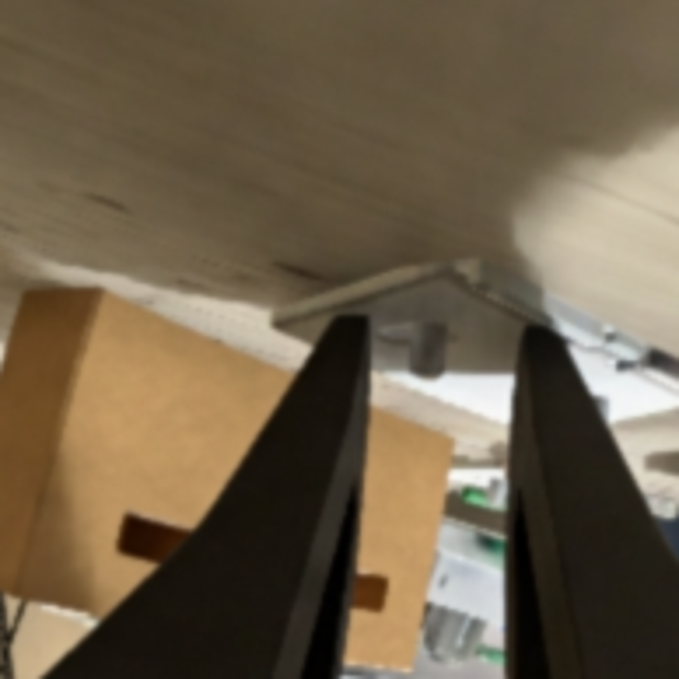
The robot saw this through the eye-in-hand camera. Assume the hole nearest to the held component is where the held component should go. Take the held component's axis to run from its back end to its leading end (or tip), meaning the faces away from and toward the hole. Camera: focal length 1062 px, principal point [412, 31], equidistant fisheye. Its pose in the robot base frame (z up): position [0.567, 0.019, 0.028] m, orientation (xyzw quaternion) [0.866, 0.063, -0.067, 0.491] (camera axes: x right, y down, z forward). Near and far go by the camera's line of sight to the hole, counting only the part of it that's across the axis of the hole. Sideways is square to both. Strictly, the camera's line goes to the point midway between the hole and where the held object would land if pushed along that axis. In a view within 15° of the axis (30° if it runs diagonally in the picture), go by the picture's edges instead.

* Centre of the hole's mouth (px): [266, 569]
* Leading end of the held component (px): [419, 383]
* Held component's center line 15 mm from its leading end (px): [529, 358]
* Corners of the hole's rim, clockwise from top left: [125, 508], [390, 577], [382, 613], [113, 553]
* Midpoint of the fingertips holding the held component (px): [443, 360]
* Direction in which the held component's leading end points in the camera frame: [-0.73, 0.37, 0.58]
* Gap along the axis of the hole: 29.3 mm
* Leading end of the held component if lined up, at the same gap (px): [443, 601]
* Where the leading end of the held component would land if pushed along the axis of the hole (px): [244, 381]
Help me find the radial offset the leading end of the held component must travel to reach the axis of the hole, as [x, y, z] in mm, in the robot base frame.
[7.2, -7.8, 23.0]
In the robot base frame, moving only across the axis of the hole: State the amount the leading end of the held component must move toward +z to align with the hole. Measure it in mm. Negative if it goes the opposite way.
23.0
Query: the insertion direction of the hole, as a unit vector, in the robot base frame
[-0.74, -0.68, 0.00]
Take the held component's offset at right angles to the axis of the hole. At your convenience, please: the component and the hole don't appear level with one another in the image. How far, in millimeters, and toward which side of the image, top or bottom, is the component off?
Toward the top, 24.2 mm
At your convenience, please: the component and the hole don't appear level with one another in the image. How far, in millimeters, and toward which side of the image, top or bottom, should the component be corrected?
Toward the bottom, 24.2 mm
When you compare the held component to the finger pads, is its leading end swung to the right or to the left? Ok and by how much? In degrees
46.7 degrees left
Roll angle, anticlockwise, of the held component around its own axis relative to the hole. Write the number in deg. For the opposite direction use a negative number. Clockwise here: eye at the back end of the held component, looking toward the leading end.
-0.4
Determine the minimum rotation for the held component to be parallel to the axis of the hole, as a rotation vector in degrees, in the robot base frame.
[6, -6, -4]
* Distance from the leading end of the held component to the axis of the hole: 25.3 mm
